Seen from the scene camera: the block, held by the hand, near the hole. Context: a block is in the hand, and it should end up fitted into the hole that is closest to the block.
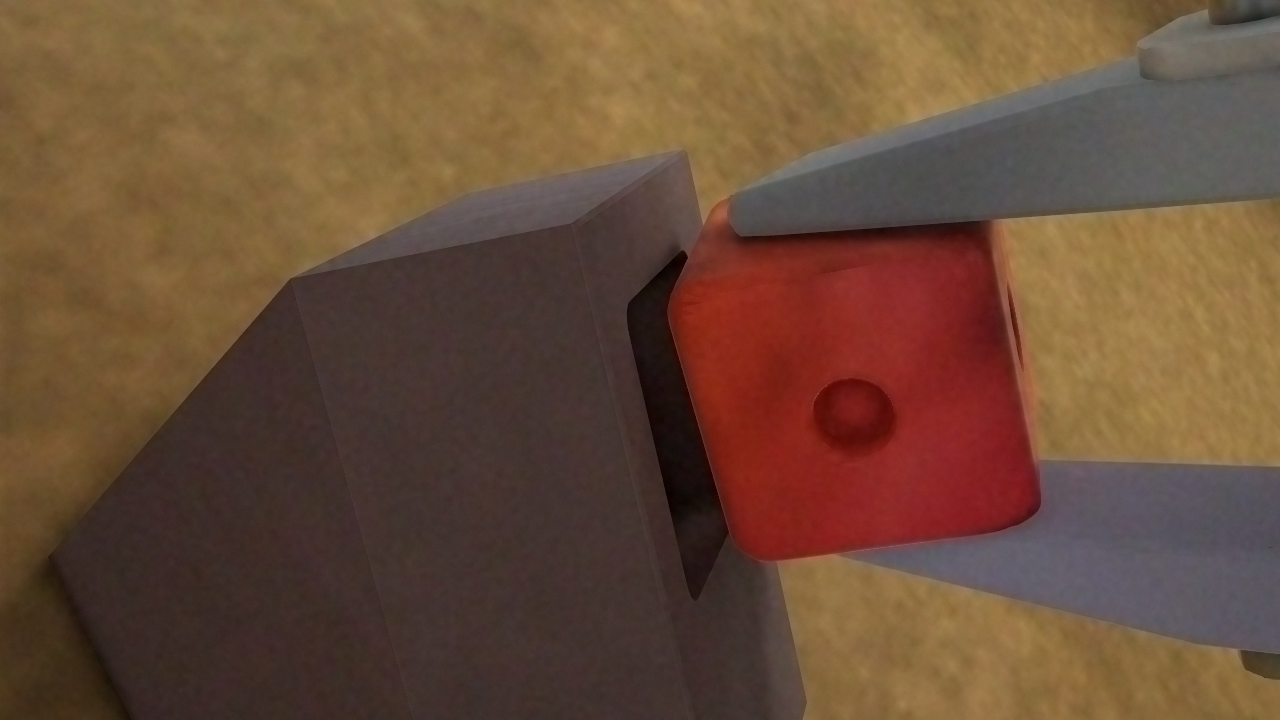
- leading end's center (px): [720, 375]
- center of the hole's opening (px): [689, 415]
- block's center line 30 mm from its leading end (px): [980, 332]
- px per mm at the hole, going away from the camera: 2.1
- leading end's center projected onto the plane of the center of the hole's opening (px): [681, 382]
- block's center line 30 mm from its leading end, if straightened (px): [980, 333]
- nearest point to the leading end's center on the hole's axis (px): [728, 409]

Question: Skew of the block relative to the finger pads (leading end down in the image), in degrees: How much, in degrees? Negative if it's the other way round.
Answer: -0.3

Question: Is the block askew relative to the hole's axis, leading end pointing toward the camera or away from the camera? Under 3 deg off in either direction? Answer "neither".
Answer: neither

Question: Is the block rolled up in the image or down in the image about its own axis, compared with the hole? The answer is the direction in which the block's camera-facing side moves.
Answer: down

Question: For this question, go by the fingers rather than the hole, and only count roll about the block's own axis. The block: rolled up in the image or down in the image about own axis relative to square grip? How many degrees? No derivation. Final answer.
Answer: down, 5.5 deg

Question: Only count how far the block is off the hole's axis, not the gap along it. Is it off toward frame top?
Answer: Yes

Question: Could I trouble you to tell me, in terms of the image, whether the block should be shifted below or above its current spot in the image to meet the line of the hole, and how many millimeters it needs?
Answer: Below, 4.0 mm
